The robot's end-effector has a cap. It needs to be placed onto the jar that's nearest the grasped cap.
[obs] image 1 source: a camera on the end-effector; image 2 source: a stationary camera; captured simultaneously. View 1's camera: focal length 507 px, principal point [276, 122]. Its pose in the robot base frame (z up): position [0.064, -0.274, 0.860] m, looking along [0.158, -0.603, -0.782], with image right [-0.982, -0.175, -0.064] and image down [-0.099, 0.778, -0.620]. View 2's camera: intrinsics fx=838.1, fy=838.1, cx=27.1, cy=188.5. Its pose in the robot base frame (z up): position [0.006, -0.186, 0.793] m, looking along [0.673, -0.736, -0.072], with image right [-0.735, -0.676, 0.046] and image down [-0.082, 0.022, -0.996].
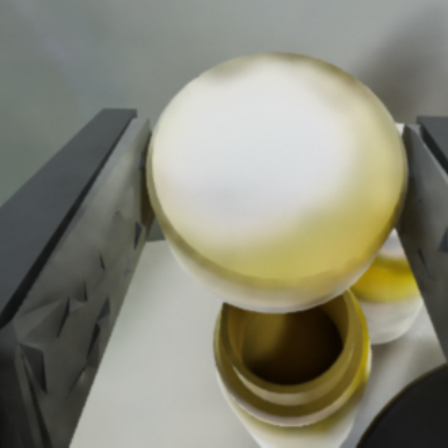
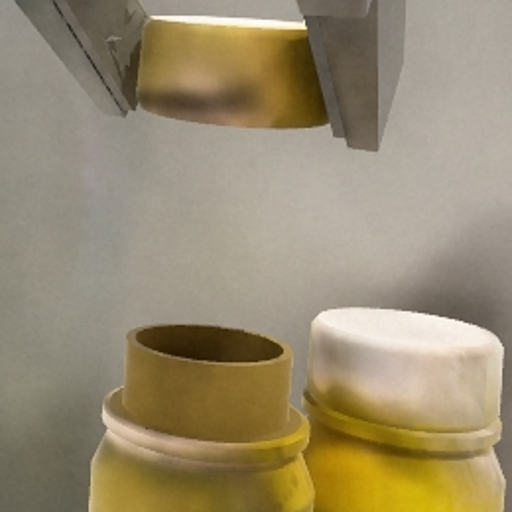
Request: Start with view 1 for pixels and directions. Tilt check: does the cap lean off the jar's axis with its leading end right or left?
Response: left
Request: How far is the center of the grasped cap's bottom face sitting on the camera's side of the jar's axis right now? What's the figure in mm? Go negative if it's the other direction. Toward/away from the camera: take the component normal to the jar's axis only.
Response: -5.3
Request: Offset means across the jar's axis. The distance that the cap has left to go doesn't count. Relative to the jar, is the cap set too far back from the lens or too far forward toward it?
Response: Too far back from the lens, 5.3 mm.
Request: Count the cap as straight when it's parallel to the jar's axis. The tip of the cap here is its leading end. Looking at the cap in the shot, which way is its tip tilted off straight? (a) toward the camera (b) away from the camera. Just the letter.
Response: b
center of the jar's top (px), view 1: [287, 318]
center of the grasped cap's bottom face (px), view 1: [274, 196]
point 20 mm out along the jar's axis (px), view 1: [282, 279]
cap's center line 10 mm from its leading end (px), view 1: [277, 167]
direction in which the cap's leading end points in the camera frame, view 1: [-0.03, 0.49, 0.87]
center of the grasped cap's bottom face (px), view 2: [233, 111]
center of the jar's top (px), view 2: [208, 342]
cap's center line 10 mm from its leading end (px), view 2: [240, 49]
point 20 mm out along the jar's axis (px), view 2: [215, 218]
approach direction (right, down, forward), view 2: [-0.05, 1.00, 0.07]
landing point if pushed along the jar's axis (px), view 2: [219, 336]
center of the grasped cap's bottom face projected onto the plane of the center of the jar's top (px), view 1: [287, 290]
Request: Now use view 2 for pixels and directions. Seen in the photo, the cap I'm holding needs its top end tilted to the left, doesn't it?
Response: Yes
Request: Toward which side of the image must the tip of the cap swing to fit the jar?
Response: Right
